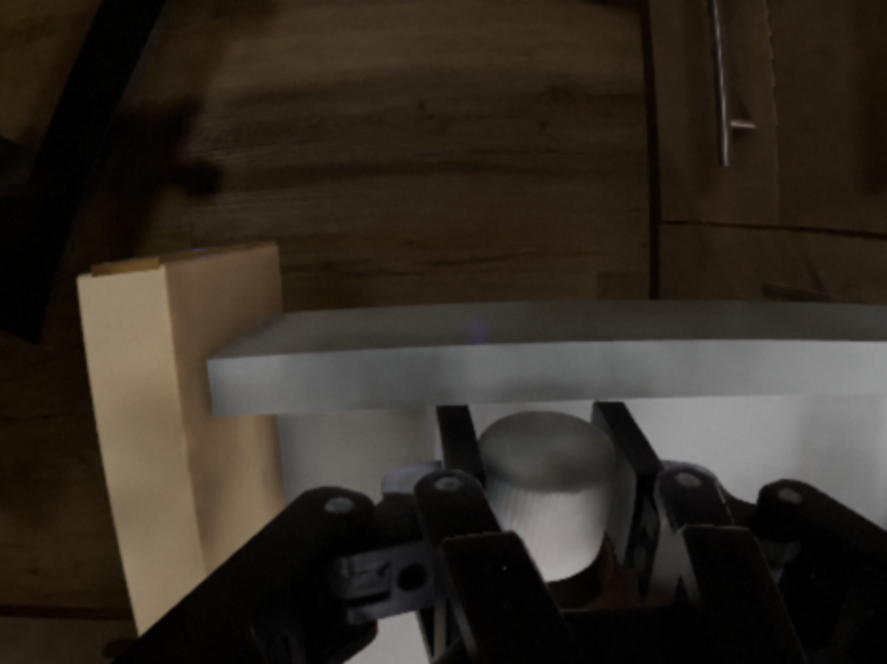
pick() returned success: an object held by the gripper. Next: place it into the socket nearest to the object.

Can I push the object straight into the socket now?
Not yet. Swing the object's tail end 10° toward the viewer, pivoting on its leading end. Move the object 2.8 mm to the right and 3.0 mm toward the viewer. Then guide it straight in.
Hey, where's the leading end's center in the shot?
(533, 532)
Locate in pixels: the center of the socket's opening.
(543, 554)
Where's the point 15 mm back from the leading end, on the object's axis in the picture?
(540, 479)
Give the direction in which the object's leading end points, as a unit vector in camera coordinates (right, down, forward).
[0.02, 0.82, 0.58]
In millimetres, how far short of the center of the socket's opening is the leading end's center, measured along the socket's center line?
3.5 mm
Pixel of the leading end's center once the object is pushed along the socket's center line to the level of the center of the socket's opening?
(532, 542)
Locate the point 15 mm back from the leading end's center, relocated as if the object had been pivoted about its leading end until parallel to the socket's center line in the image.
(539, 486)
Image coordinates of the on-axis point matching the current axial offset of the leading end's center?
(545, 544)
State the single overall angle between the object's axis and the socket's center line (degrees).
10
